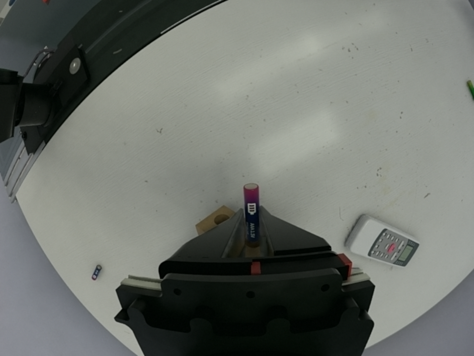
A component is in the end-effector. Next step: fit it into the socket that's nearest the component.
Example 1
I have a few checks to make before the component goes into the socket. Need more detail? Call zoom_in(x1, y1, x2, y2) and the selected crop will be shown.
zoom_in(200, 190, 300, 290)
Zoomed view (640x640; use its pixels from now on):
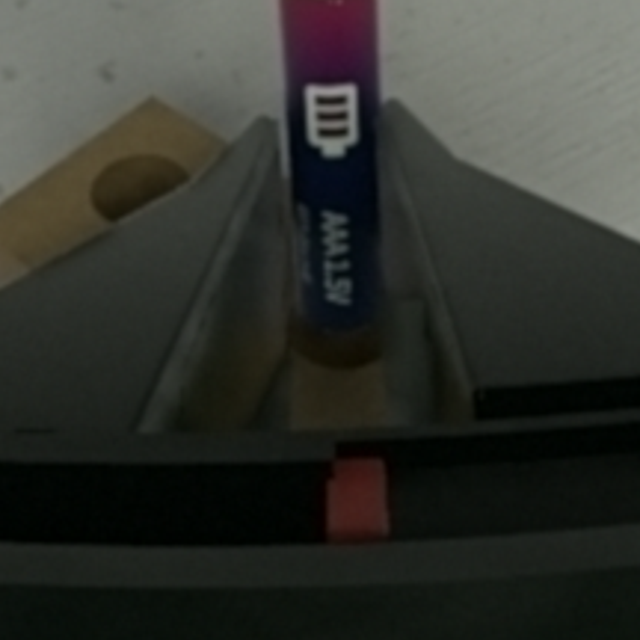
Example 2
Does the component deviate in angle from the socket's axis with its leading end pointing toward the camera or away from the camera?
Toward
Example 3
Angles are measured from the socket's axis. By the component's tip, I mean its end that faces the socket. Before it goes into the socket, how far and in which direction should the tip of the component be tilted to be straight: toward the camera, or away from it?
10° away from the camera
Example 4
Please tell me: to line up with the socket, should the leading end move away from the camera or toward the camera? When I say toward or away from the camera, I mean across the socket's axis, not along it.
Away
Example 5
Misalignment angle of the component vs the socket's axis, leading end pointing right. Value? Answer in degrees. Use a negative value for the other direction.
1
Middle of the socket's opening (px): [343, 324]
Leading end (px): [342, 314]
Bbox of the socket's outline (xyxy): [286, 280, 400, 369]
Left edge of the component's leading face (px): [300, 315]
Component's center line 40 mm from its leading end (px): [328, 14]
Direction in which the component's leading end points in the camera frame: [0.08, 0.91, 0.41]
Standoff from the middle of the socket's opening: 4.1 mm
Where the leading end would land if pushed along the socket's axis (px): [343, 335]
